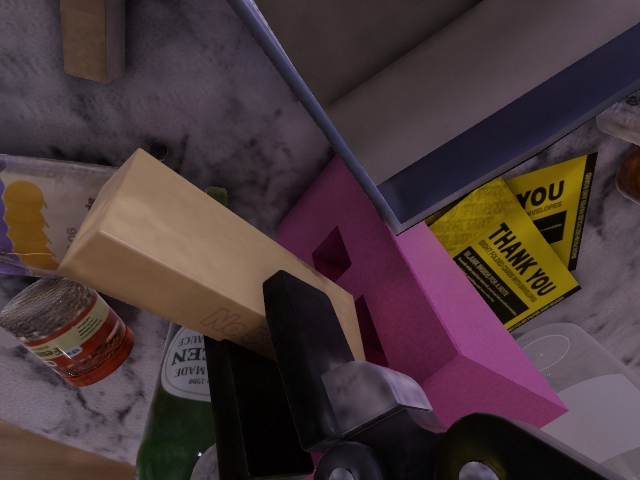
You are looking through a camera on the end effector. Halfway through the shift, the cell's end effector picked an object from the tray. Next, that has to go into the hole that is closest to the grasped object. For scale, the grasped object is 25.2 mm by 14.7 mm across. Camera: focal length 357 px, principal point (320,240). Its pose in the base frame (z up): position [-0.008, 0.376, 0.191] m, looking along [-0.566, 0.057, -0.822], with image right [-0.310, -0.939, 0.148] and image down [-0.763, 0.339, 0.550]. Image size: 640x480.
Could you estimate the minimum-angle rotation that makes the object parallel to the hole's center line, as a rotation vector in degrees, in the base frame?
[-4, 6, 10]
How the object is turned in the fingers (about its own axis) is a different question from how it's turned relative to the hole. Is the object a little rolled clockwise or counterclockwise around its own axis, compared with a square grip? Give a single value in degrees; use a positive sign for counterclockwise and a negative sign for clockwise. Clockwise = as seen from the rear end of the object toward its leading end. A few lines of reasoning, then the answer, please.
Across its leading end, its midline runs from (323,347) to (360,329)
Square in the fingers, that would run from (323,350) to (359,325)
So it's rolled about 9° clockwise
Answer: -9
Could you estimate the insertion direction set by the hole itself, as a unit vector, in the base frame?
[-0.84, -0.55, 0.00]
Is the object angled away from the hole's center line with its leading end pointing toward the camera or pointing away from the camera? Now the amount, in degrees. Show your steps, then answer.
If it were straight, the object would be seen about 54° from end-on
It's seen about 43° from end-on
Its rear end leans 54 - 43 = 11° toward the camera, so its leading end points away from the camera
Answer: 11° away
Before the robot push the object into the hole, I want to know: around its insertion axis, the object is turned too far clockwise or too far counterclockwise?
Too far clockwise
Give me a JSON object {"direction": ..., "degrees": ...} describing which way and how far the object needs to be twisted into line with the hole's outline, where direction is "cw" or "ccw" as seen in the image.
{"direction": "ccw", "degrees": 10}
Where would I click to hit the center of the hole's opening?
(354,344)
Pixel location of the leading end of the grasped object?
(341,338)
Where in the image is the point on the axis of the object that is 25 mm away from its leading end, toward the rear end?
(285,307)
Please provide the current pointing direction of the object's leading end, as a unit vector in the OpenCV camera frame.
[0.64, 0.50, 0.59]
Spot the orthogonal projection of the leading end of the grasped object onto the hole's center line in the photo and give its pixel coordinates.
(341,338)
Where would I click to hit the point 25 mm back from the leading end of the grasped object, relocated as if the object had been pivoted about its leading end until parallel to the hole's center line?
(274,309)
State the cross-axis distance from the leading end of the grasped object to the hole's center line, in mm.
0.1
